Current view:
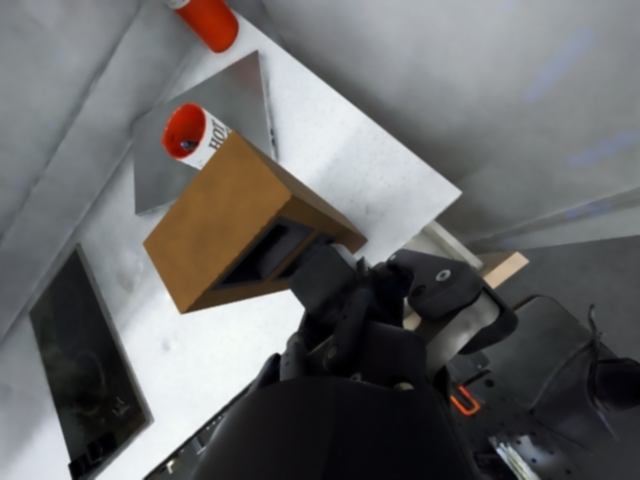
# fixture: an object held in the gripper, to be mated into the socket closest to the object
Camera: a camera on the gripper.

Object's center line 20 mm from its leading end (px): (329, 277)
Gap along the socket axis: 0.0065 m
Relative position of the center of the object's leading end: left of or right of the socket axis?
Right
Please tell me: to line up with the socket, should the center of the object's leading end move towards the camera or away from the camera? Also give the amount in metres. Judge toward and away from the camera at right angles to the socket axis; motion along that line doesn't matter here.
Unclear from this view: somewhere between 0.0010 m away and 0.0150 m away. I'd look again from closer, or from another side.
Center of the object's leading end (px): (313, 259)
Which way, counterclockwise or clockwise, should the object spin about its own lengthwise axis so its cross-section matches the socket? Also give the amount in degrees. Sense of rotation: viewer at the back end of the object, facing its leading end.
2 degrees clockwise
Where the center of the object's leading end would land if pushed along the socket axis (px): (309, 253)
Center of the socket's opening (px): (307, 258)
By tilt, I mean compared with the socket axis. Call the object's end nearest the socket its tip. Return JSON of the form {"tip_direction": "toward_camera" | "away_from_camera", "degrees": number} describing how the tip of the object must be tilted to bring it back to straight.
{"tip_direction": "away_from_camera", "degrees": 4}
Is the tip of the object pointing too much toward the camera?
Yes
